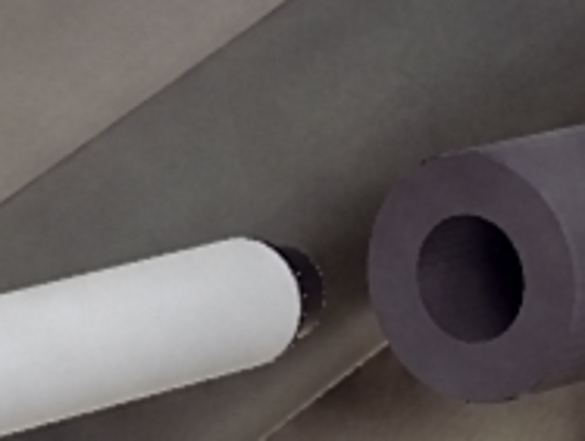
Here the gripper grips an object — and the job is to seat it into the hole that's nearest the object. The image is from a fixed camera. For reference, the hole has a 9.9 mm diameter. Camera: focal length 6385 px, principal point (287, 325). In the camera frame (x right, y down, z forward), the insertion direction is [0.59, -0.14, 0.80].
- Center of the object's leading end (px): (284, 291)
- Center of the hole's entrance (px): (470, 278)
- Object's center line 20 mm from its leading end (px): (136, 330)
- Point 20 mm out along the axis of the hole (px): (315, 315)
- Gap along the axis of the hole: 23 mm
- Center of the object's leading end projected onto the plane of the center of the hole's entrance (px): (467, 249)
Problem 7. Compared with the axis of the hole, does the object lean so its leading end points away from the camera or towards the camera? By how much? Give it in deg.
5° away
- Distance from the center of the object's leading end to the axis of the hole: 2 mm
